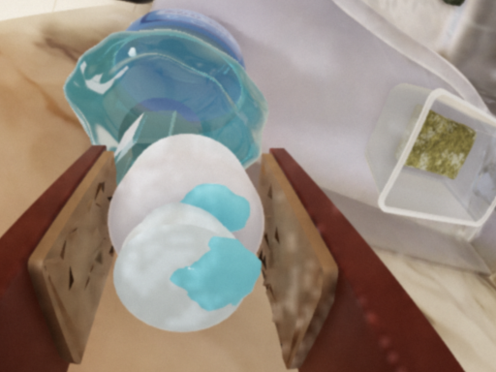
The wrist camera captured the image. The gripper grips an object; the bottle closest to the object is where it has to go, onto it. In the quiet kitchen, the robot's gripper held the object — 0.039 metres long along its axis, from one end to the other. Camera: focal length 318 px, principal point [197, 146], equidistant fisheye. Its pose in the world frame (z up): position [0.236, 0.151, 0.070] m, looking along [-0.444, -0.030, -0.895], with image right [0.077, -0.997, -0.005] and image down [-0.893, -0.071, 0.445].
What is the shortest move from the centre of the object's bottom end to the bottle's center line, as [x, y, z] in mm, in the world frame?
[-0.2, 9.0, 0.0]
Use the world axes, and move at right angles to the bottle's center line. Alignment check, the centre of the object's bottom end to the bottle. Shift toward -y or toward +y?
+y
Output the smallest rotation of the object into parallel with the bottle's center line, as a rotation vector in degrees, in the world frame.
[0, -16, 0]
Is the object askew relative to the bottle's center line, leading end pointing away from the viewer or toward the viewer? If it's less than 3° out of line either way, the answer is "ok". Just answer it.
away
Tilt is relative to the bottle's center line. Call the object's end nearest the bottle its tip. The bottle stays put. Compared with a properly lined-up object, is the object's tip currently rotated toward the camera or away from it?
The tip is rotated 16° away from the camera.
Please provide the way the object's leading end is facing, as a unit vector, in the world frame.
[-0.28, 0.00, -0.96]
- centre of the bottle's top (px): [154, 178]
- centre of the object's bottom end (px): [187, 194]
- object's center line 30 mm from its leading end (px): [184, 254]
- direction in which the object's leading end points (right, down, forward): [-0.02, -0.18, 0.98]
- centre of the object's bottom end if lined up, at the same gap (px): [151, 192]
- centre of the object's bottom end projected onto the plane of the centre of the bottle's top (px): [188, 180]
